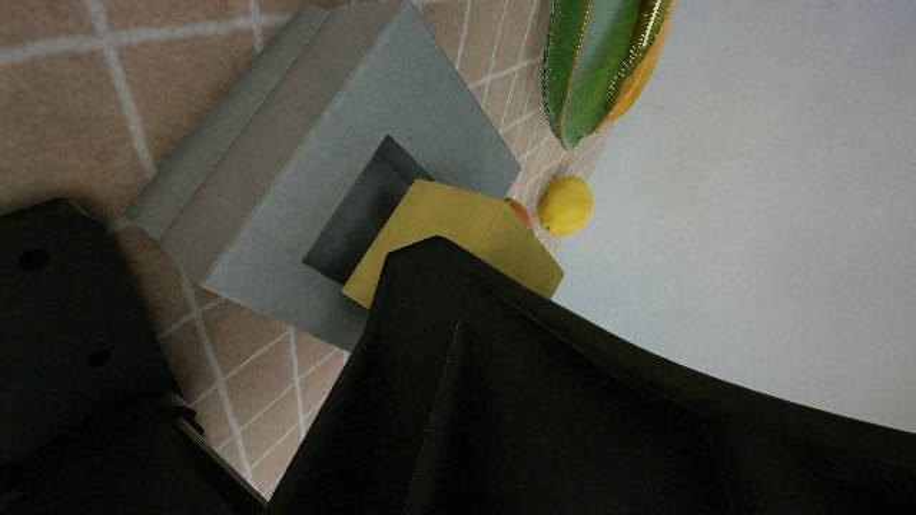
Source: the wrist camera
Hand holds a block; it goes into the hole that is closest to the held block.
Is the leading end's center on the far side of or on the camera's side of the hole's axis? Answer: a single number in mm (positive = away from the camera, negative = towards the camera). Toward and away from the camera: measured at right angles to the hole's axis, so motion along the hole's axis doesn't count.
+7.4
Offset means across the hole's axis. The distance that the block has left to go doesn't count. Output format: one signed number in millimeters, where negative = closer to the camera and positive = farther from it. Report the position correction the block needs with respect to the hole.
-7.4
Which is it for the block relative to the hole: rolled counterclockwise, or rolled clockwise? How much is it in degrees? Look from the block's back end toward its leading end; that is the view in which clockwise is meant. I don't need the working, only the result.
0°
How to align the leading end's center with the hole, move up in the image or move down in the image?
Up
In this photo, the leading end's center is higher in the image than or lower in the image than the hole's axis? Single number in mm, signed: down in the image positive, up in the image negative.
+4.8
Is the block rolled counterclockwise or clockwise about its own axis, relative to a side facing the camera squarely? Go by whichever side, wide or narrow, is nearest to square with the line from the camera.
Clockwise
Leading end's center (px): x=418, y=262
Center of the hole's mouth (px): x=395, y=234
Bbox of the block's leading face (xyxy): [339, 174, 479, 337]
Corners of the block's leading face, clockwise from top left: x=415, y=174, x=479, y=241, x=420, y=337, x=339, y=290
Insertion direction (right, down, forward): [-0.69, -0.27, 0.67]
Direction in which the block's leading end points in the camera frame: [-0.69, -0.27, 0.67]
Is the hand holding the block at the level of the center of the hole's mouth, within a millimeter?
No
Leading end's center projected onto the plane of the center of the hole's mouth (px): x=407, y=257
